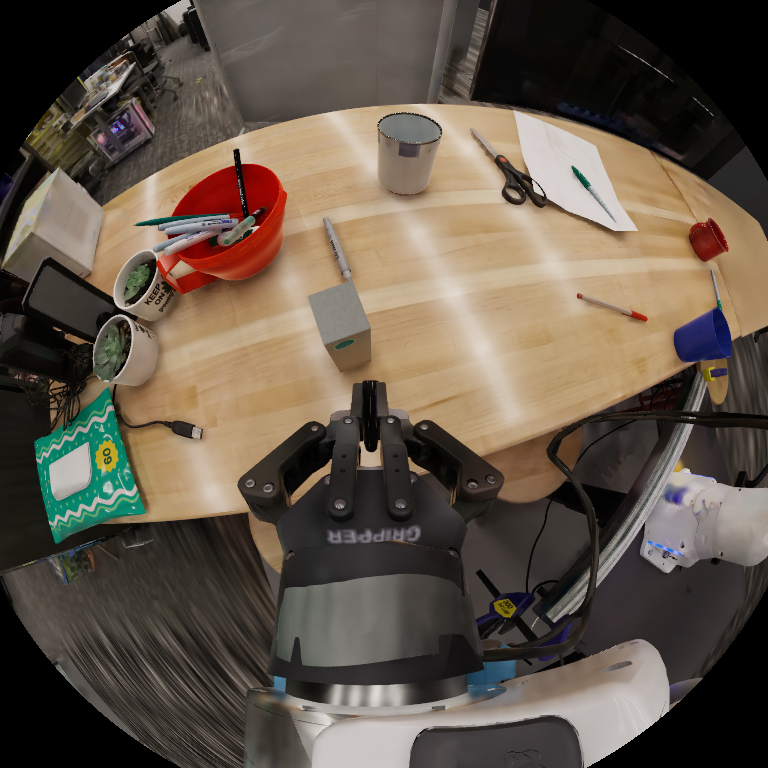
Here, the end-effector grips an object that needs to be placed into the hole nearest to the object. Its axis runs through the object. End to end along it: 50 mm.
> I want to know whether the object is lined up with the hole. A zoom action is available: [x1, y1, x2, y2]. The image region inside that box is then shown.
[280, 250, 460, 430]
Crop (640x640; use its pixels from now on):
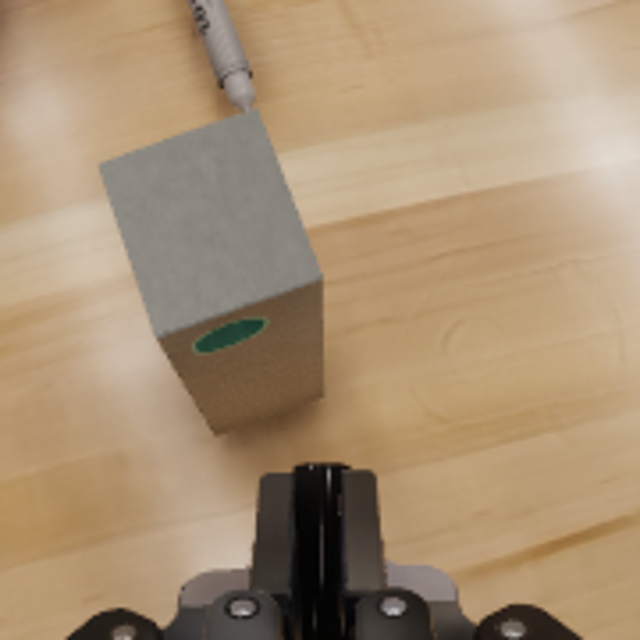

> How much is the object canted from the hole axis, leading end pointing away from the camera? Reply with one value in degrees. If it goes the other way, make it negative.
-2

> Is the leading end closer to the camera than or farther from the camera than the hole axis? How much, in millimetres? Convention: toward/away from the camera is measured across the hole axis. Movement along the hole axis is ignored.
Unclear from this view: somewhere between 6.0 mm closer and 5.0 mm farther. I'd look again from closer, or from another side.

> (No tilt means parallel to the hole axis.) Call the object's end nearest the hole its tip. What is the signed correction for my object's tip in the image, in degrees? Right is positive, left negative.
-20°

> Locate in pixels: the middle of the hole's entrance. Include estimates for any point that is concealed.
(228, 335)

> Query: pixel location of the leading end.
(320, 465)

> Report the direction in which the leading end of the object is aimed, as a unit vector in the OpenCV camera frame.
[-0.02, -0.99, 0.10]

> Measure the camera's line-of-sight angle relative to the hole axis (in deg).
74°

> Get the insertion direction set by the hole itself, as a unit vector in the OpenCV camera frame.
[-0.35, -0.93, 0.12]

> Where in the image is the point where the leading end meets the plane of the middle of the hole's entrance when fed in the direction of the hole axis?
(267, 323)

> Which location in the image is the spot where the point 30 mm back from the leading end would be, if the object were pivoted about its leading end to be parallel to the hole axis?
(374, 607)
